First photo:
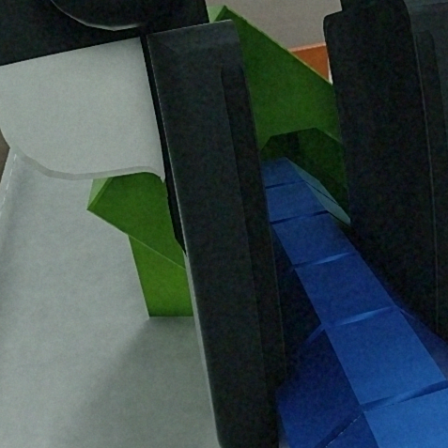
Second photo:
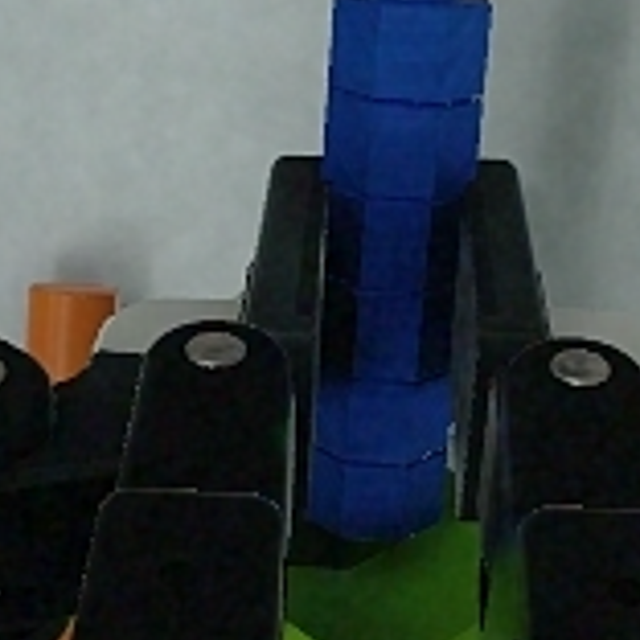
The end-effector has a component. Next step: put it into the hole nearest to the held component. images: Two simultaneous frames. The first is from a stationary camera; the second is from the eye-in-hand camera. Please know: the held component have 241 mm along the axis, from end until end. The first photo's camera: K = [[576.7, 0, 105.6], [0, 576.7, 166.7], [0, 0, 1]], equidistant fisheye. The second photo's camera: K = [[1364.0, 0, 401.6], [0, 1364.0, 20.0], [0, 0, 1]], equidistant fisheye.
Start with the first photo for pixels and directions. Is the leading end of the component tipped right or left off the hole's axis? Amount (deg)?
0°

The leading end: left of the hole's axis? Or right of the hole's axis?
Left

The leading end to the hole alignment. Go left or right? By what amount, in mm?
5.6 mm right

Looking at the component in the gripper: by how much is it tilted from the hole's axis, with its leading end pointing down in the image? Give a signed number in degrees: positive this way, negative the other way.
-4

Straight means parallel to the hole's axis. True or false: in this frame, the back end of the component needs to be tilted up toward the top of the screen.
True

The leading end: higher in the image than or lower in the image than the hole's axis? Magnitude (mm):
2.6 mm lower

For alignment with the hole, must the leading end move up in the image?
Yes
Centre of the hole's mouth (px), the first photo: (303, 191)
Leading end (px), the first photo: (268, 210)
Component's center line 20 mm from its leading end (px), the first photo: (304, 278)
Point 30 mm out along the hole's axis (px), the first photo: (382, 277)
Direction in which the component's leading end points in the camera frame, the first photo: [0.04, -0.33, 0.94]
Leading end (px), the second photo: (369, 506)
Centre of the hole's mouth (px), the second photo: (316, 519)
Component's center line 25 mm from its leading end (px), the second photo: (386, 309)
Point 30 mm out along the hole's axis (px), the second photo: (326, 287)
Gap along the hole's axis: 1.3 mm
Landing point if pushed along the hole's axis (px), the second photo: (368, 515)
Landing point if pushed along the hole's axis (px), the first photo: (266, 207)

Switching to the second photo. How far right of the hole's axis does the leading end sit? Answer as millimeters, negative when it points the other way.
6.0

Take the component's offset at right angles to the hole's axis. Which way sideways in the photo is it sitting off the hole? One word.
right

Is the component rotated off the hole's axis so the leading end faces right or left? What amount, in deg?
1° left
